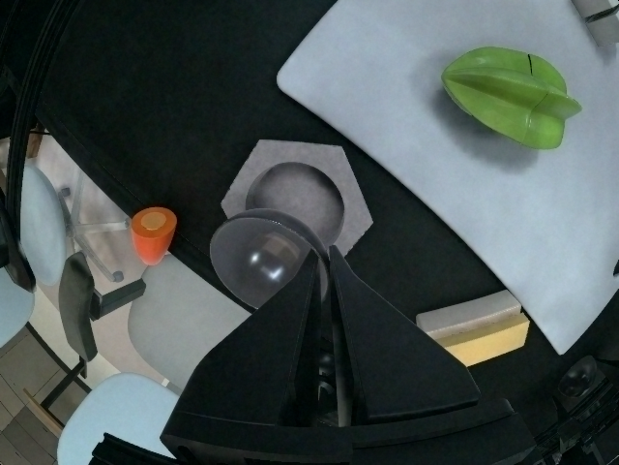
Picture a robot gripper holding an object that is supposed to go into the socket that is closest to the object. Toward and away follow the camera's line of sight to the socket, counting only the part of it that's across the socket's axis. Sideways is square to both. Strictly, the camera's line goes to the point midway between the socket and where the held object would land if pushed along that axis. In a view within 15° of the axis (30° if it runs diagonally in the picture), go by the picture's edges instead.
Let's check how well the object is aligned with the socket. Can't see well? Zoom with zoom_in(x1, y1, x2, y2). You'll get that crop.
zoom_in(210, 120, 430, 340)
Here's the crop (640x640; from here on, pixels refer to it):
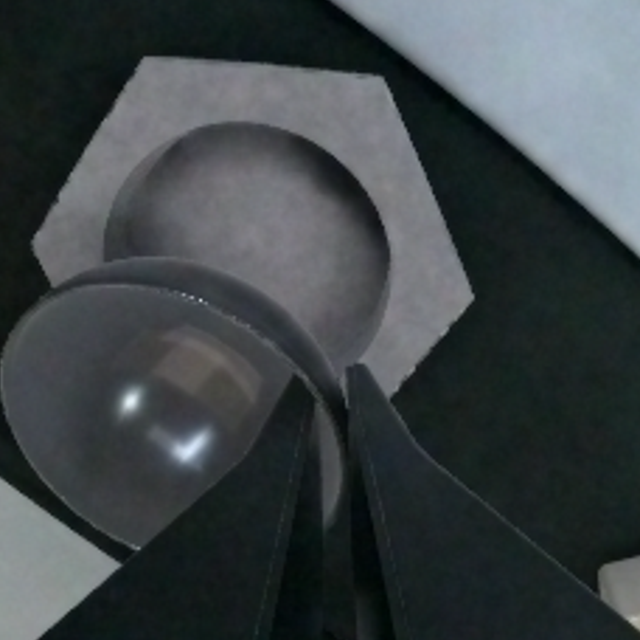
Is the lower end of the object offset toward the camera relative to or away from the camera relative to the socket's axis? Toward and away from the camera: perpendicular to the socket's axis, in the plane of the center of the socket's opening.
away
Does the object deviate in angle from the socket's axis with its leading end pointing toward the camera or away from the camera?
toward
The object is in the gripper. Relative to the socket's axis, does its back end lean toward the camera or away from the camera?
away
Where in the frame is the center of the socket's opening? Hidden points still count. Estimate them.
(242, 269)
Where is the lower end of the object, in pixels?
(222, 340)
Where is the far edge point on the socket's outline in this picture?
(174, 383)
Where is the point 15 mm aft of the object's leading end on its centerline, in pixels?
(190, 397)
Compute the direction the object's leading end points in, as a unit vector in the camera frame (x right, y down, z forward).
[0.26, -0.54, 0.80]
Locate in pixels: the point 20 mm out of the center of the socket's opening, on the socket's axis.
(218, 306)
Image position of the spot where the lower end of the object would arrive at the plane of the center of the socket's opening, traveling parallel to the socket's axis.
(228, 330)
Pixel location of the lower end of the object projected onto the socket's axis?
(237, 277)
